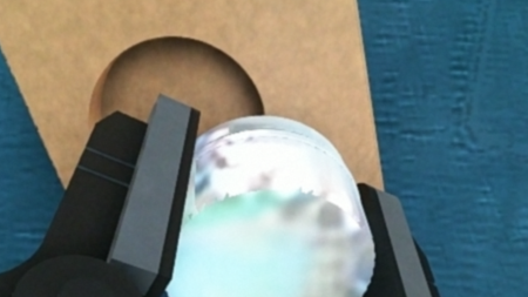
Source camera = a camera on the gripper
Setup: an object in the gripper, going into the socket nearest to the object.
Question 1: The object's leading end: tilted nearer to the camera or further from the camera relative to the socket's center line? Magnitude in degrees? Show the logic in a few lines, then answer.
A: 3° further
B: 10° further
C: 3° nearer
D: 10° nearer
If it were straight, the object would be seen about 25° from end-on
It's seen about 35° from end-on
Its back end leans 35 - 25 = 10° further from the camera, so its leading end points nearer to the camera
So: D
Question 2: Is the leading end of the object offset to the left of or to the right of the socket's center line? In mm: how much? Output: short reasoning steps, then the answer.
Leading end at (259, 199), socket at (178, 130)
Gap along the axis ≈ 26.1 mm
Pushed straight in, it lands at (253, 148)
Its miss has a component of 76.5 px to the right
Scale that way ≈ 4.65 px/mm
Offset = 76.5 / 4.65 = 16.5 mm
So: 16.5 mm right
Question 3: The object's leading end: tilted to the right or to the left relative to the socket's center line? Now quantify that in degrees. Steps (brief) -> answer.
Leading end at (259, 199)
10 mm back along its center line: (263, 235)
If it were straight, that would be at (262, 226)
The difference has a component of 2.9 px to the right
At about 6.4 px/mm, that's 2.9 / 6.4 = 0.5 mm
Its back end leans asin(0.5 / 10) = 3° that way, so its leading end points to the left
So: 3° left
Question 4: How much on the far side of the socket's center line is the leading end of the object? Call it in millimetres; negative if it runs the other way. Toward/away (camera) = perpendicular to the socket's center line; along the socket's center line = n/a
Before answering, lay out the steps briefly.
Leading end at (259, 199), socket at (178, 130)
Gap along the axis ≈ 26.1 mm
Pushed straight in, it lands at (253, 148)
Its miss has a component of 10.9 px further from the camera
Scale that way ≈ 4.46 px/mm
Offset = 10.9 / 4.46 = 2.4 mm
So: 2.4
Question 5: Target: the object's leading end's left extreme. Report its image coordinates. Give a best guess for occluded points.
(166, 193)
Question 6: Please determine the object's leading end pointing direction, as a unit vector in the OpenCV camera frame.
[-0.04, -0.60, 0.80]
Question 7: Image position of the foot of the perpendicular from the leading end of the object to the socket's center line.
(163, 177)
